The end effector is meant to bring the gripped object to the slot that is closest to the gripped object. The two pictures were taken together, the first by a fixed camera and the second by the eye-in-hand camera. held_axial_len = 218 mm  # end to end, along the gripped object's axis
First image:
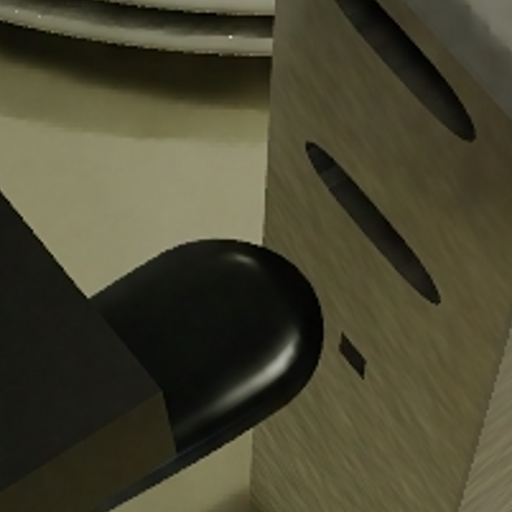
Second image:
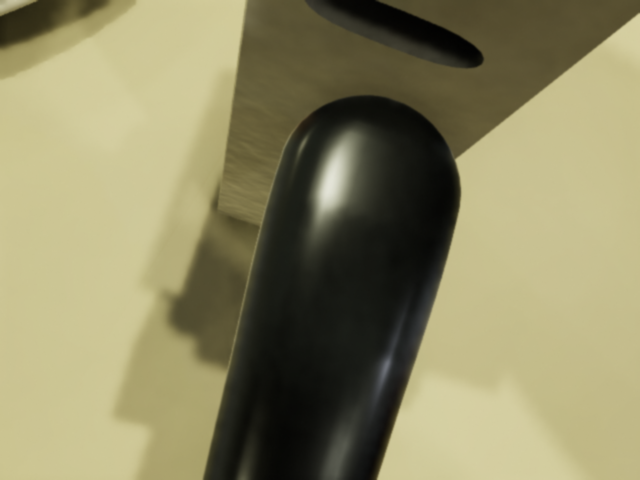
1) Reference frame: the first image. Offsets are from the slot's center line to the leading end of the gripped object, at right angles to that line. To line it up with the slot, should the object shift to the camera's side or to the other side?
the other side
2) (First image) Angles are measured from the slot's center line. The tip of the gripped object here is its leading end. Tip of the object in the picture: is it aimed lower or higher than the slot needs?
higher
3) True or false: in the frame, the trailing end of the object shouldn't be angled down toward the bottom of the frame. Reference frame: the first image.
True
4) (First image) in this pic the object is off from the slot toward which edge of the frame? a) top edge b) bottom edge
b
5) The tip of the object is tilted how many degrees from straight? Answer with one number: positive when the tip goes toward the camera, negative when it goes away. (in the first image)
+4°
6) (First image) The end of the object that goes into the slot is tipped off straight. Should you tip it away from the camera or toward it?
away
